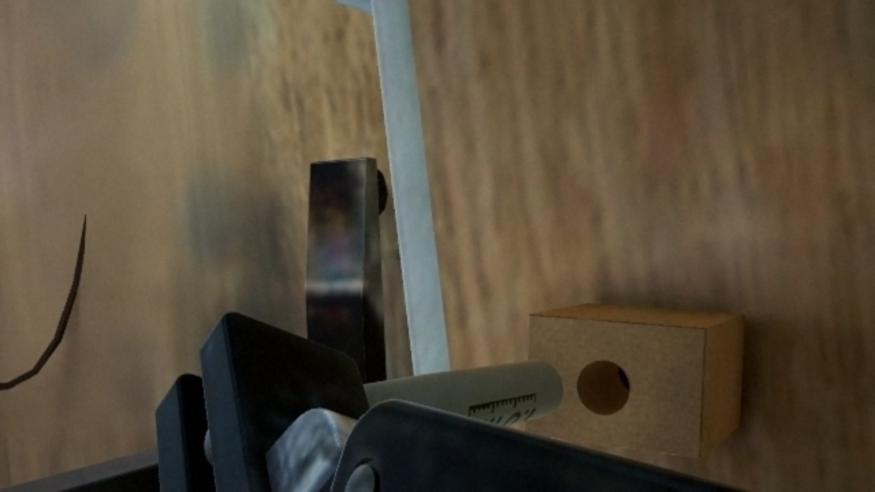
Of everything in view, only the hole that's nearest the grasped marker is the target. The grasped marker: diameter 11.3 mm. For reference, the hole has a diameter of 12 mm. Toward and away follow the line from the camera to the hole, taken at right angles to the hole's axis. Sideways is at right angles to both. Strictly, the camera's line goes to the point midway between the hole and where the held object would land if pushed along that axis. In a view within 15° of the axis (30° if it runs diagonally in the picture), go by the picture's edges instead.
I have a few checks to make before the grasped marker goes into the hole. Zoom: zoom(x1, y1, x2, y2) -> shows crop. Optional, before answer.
zoom(380, 212, 660, 492)
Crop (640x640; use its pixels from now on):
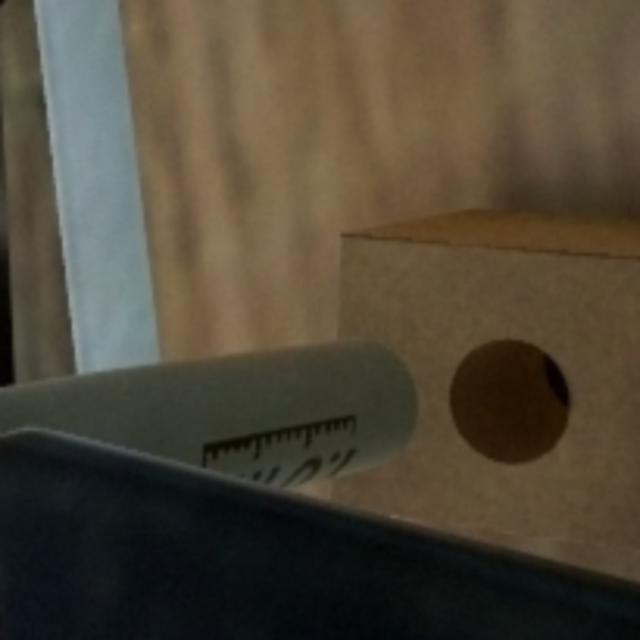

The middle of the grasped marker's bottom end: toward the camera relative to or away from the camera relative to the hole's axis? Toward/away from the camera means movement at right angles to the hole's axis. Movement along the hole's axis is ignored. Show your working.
Leading end at [359, 402], hole at [509, 401]
Gap along the axis ≈ 29.8 mm
Pushed straight in, it lands at [473, 361]
Its miss has a component of 18.5 px away from the camera
Scale that way ≈ 9.84 px/mm
Offset = 18.5 / 9.84 = 1.9 mm
Answer: away

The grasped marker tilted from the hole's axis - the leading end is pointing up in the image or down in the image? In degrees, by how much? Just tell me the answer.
down, 4°

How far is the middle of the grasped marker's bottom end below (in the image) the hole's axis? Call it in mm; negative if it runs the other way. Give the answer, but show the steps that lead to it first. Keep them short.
Leading end at [359, 402], hole at [509, 401]
Gap along the axis ≈ 29.8 mm
Pushed straight in, it lands at [473, 361]
Its miss has a component of 49.9 px up in the image
Scale that way ≈ 10.57 px/mm
Offset = 49.9 / 10.57 = 4.7 mm
Answer: -4.7

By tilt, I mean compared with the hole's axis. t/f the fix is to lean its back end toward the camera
true

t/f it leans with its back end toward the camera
false
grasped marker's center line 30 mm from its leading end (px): [180, 435]
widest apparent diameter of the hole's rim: 127 px
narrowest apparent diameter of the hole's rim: 118 px
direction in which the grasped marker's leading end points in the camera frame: [0.53, 0.03, 0.85]
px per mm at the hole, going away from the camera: 9.9
